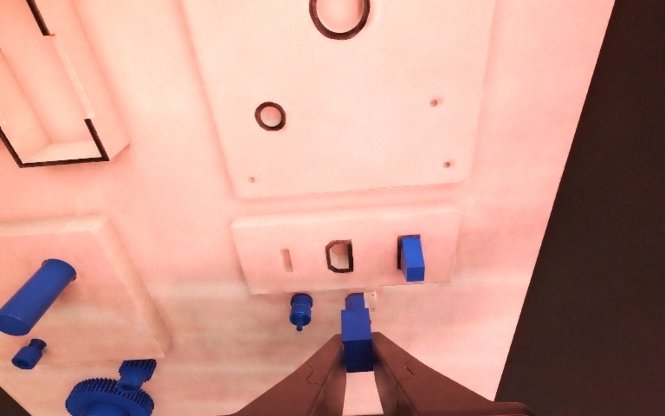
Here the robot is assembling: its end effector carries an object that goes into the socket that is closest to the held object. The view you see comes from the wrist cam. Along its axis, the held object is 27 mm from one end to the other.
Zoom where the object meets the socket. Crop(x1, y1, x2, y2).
crop(240, 190, 410, 360)
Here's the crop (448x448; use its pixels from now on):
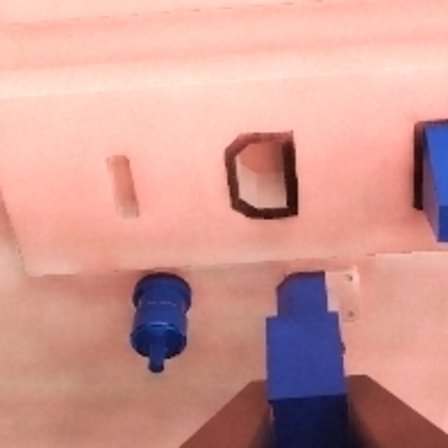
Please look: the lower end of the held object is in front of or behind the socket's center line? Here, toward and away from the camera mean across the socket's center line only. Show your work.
Leading end at x=303, y=307, socket at x=261, y=177
Gap along the axis ≈ 31.2 mm
Pushed straight in, it lands at x=295, y=188
Its miss has a component of 12.5 px away from the viewer
Scale that way ≈ 3.67 px/mm
Offset = 12.5 / 3.67 = 3.4 mm
=> behind
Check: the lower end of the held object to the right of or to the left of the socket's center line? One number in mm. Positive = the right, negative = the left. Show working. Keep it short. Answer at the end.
Leading end at x=303, y=307, socket at x=261, y=177
Gap along the axis ≈ 31.2 mm
Pushed straight in, it lands at x=295, y=188
Its miss has a component of 33.8 px to the right
Scale that way ≈ 4.85 px/mm
Offset = 33.8 / 4.85 = 7.0 mm
=> 7.0
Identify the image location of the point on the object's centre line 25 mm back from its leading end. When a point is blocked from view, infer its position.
x=311, y=429
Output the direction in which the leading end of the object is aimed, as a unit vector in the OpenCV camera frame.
[0.00, -0.54, 0.84]
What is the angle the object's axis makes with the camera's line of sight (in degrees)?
48°
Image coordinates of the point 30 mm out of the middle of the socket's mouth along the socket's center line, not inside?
x=263, y=290
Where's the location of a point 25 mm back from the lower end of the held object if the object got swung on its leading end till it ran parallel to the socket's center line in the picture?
x=312, y=431
